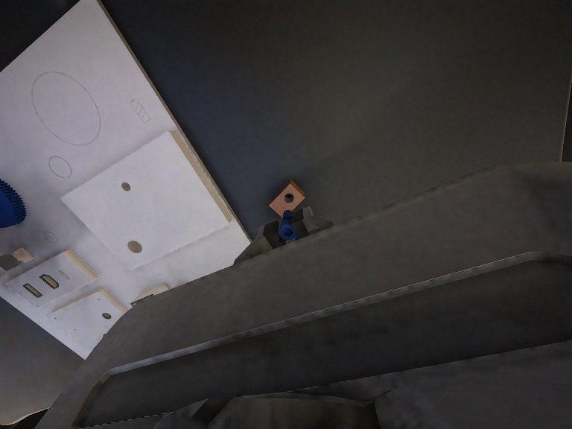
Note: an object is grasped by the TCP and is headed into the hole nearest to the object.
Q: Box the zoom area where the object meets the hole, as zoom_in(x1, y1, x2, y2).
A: zoom_in(240, 170, 340, 270)
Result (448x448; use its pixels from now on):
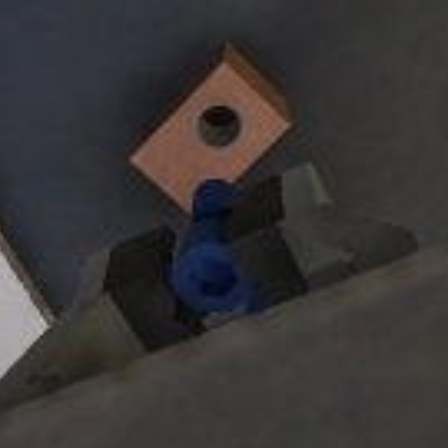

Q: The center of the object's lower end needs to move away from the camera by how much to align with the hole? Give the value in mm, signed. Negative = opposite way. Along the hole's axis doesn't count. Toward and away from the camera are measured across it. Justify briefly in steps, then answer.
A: Leading end at (215, 197), hole at (218, 126)
Gap along the axis ≈ 35.6 mm
Pushed straight in, it lands at (218, 140)
Its miss has a component of 14.1 px further from the camera
Scale that way ≈ 4.25 px/mm
Offset = 14.1 / 4.25 = 3.3 mm
Answer: -3.3

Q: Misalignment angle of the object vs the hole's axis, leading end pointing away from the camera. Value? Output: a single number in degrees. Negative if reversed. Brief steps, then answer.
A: Leading end at (215, 197)
20 mm back along its center line: (211, 253)
If it were straight, that would be at (213, 241)
The difference has a component of 12.1 px further from the camera
At about 5.58 px/mm, that's 12.1 / 5.58 = 2.2 mm
Its tail end leans asin(2.2 / 20) = 6° that way, so its leading end points nearer to the camera
Answer: -6

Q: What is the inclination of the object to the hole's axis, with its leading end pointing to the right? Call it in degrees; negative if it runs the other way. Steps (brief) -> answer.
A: Leading end at (215, 197)
20 mm back along its center line: (211, 253)
If it were straight, that would be at (213, 241)
The difference has a component of 0.7 px to the left
At about 6.13 px/mm, that's 0.7 / 6.13 = 0.1 mm
Its tail end leans asin(0.1 / 20) = 0° that way
Answer: 0
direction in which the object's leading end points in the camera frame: [0.04, -0.46, 0.89]
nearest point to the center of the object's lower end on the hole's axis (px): (216, 180)
